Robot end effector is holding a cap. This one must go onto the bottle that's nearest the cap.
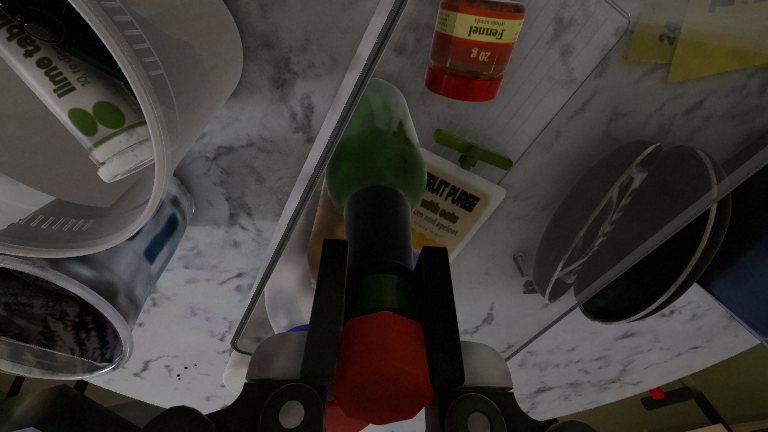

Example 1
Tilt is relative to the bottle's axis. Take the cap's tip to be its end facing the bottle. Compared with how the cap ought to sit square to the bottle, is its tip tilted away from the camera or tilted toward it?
Away from the camera
